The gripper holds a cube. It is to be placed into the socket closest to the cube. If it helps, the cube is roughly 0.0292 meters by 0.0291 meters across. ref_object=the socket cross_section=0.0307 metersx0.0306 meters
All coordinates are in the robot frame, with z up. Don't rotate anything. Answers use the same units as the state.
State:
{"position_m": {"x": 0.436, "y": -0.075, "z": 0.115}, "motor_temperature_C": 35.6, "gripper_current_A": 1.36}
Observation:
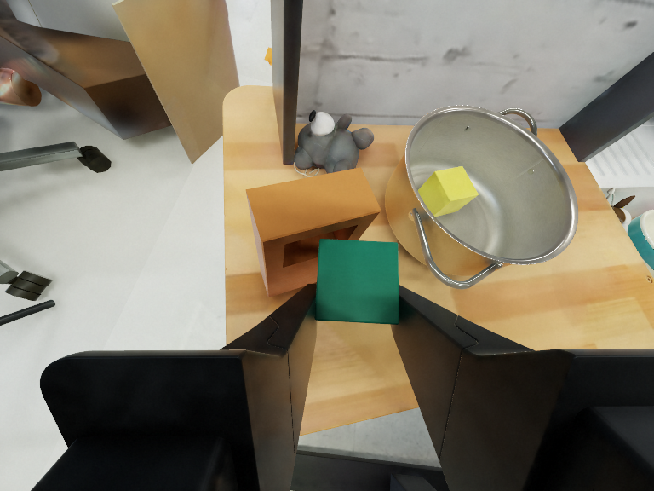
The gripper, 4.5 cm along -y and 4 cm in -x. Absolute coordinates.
{"x": 0.396, "y": -0.120, "z": 0.115}
